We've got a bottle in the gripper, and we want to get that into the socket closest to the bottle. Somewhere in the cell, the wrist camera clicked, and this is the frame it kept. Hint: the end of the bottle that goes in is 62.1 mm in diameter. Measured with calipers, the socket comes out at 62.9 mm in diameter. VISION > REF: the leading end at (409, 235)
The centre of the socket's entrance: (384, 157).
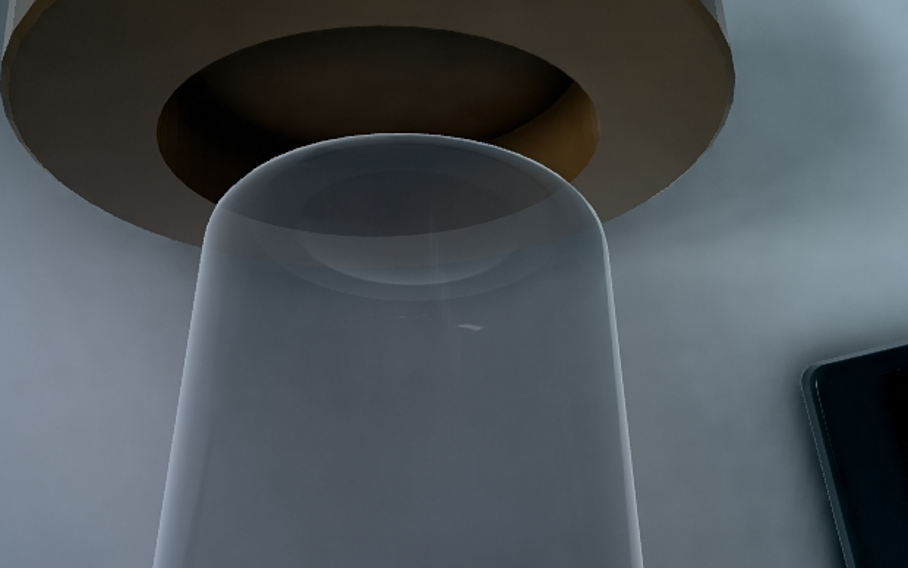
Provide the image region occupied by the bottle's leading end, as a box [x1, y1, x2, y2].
[224, 124, 589, 309]

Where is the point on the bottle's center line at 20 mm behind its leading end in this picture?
(406, 351)

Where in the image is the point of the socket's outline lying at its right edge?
(595, 152)

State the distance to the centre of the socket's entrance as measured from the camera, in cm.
12.1 cm

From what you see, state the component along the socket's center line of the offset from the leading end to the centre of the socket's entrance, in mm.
7.1

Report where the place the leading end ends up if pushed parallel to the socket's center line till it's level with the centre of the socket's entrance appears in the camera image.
(407, 194)

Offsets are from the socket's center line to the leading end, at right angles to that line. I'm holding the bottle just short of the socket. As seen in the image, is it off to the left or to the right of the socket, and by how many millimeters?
To the right, 3.3 mm

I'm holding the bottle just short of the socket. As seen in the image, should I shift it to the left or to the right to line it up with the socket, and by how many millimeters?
To the left, 3.3 mm

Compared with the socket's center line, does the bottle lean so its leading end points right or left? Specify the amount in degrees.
3° right

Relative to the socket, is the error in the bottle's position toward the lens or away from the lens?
Away from the lens

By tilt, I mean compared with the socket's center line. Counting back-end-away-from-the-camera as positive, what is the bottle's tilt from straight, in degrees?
-8 degrees
